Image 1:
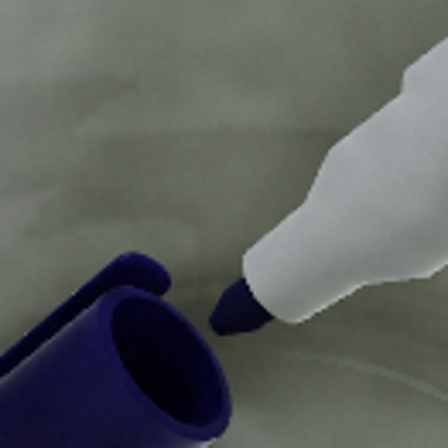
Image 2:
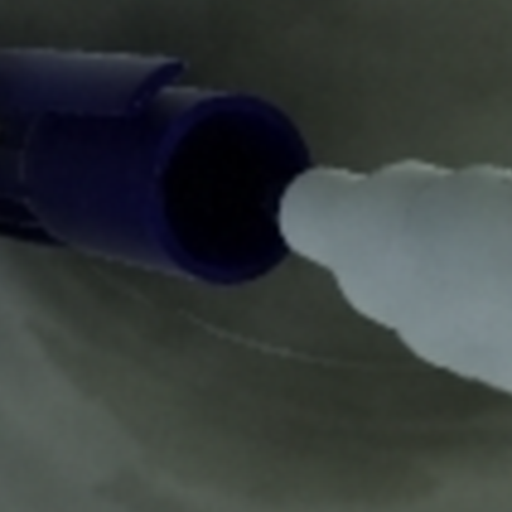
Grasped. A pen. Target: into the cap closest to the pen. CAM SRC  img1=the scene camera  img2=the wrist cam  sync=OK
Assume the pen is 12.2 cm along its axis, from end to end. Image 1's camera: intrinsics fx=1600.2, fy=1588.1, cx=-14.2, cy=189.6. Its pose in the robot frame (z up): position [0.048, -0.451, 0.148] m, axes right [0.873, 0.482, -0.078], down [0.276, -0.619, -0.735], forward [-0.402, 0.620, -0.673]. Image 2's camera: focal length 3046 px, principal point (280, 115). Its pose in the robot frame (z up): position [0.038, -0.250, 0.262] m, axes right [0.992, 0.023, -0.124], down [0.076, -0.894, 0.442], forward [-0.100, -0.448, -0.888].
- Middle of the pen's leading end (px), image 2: (269, 194)
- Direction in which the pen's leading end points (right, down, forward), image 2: [-0.52, -0.17, 0.84]
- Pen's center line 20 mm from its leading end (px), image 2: (406, 244)
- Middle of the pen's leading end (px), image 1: (213, 328)
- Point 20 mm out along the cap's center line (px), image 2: (363, 210)
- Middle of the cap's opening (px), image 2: (233, 189)
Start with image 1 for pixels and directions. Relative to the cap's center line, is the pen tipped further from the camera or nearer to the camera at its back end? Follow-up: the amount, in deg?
Nearer, 6°
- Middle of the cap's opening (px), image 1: (167, 360)
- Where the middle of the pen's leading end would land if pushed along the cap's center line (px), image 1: (169, 362)
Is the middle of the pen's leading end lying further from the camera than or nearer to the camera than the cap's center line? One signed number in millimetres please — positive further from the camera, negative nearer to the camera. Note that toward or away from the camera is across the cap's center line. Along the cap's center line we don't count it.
0.1
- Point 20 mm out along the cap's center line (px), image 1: (339, 229)
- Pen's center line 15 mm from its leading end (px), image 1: (341, 238)
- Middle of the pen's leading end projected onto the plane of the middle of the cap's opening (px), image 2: (235, 188)
